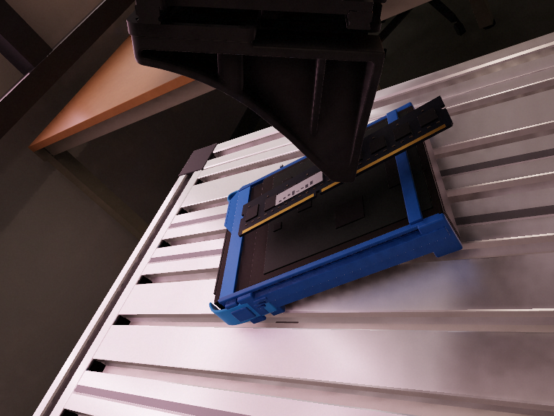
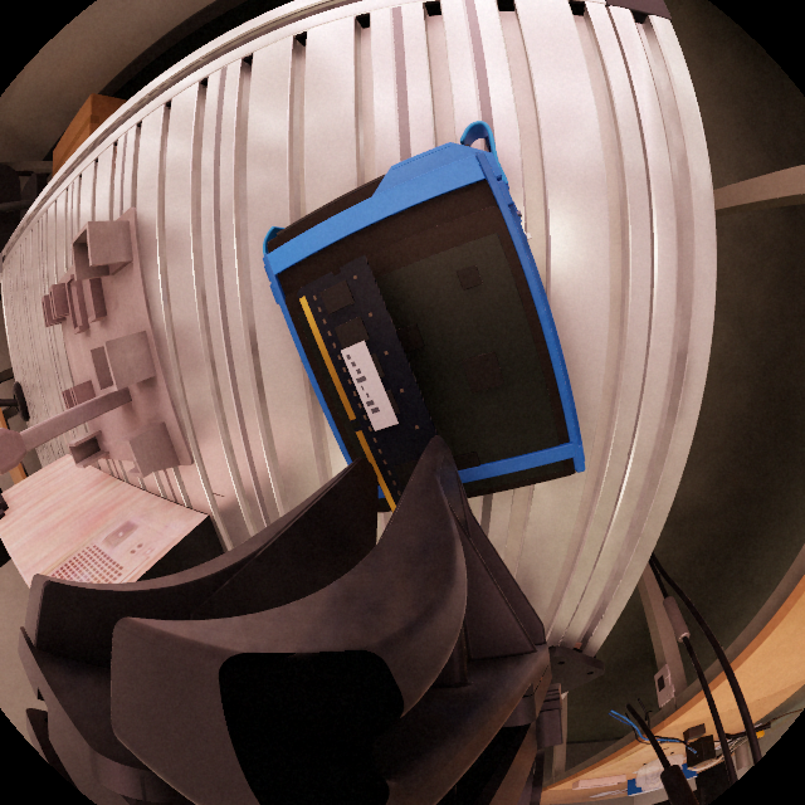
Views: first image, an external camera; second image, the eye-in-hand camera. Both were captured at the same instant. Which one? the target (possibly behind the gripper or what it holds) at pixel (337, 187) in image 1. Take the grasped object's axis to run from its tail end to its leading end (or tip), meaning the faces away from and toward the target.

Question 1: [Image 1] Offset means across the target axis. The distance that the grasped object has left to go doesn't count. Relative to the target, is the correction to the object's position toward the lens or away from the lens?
Away from the lens
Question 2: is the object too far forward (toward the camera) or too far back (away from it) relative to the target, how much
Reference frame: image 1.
too far forward, 15.0 mm
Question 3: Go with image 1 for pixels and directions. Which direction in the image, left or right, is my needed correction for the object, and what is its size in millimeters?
Left, 4.0 mm
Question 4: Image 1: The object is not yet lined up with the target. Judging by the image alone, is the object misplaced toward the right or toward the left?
Toward the right
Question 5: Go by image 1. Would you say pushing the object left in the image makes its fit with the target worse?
No
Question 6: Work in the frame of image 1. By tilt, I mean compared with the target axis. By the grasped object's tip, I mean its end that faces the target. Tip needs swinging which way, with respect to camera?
Away from the camera.
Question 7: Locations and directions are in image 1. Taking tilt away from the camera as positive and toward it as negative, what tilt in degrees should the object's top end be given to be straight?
-3°
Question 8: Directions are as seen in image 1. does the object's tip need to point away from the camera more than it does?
yes
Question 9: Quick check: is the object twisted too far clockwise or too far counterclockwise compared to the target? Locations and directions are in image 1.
counterclockwise
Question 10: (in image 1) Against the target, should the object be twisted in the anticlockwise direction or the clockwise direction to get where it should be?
clockwise
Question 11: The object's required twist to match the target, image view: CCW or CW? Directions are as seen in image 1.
CW
